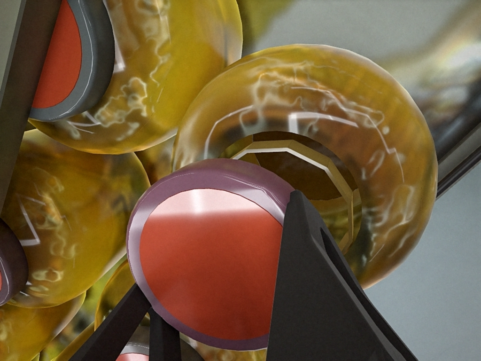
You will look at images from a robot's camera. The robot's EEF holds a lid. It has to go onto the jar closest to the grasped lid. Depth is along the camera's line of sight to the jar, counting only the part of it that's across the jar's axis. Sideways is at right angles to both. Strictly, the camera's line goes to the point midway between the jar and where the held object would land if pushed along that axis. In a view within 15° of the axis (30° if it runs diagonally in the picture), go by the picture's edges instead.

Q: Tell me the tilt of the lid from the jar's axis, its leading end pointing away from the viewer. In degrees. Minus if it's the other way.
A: 3
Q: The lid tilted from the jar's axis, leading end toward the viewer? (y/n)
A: no
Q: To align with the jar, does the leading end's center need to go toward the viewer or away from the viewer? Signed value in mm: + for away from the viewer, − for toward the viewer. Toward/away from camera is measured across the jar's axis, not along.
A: -12
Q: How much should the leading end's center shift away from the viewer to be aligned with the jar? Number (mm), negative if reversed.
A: -12
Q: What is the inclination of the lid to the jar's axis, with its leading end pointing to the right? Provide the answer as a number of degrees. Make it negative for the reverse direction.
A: 0
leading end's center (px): (229, 248)
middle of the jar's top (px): (273, 220)
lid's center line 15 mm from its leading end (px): (215, 269)
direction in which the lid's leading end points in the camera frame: [0.28, -0.31, 0.91]
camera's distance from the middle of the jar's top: 14.9 cm
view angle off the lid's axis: 34°
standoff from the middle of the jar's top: 15 mm
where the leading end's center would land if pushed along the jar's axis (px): (241, 229)
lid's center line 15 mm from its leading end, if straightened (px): (214, 270)
